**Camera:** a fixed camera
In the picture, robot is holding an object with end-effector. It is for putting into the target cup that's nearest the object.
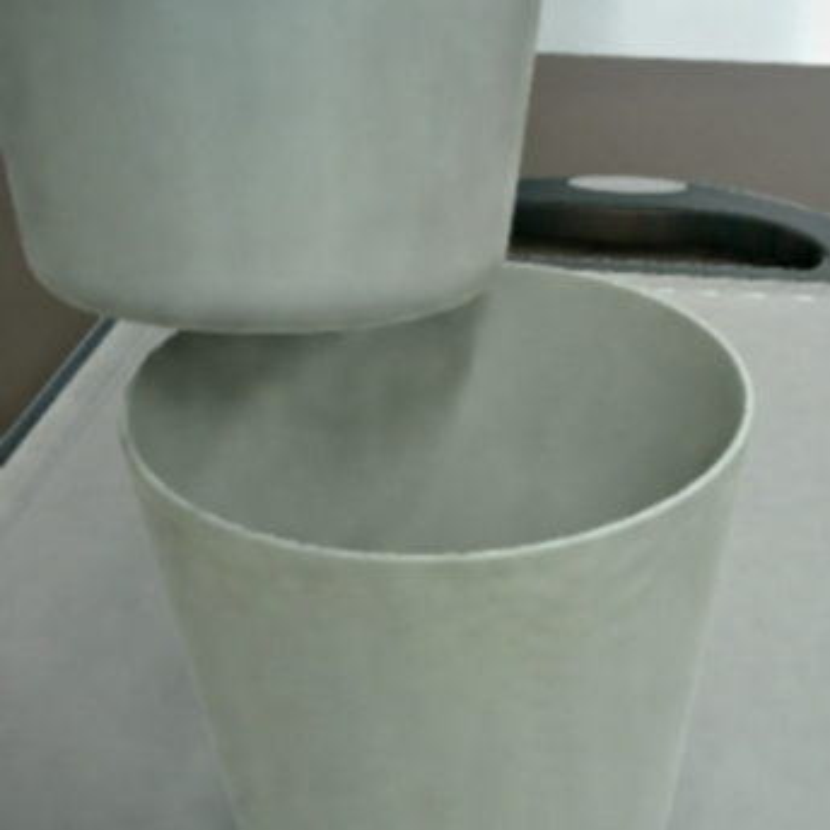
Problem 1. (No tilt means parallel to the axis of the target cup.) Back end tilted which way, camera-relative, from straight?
Away from the camera.
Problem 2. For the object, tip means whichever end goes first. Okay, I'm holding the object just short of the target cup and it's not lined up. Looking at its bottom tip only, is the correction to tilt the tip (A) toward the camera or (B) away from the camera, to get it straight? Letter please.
B
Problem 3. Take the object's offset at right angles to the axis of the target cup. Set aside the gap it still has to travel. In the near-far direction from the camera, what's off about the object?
It's too far from the camera.
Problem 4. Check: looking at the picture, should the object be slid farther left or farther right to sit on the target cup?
Farther right
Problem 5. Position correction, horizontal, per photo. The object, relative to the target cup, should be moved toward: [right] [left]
Right
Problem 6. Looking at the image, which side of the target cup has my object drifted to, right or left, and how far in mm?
Left, 19 mm
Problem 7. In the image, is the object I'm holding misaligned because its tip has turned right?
No
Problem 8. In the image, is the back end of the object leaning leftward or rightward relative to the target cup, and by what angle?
Rightward, 4°
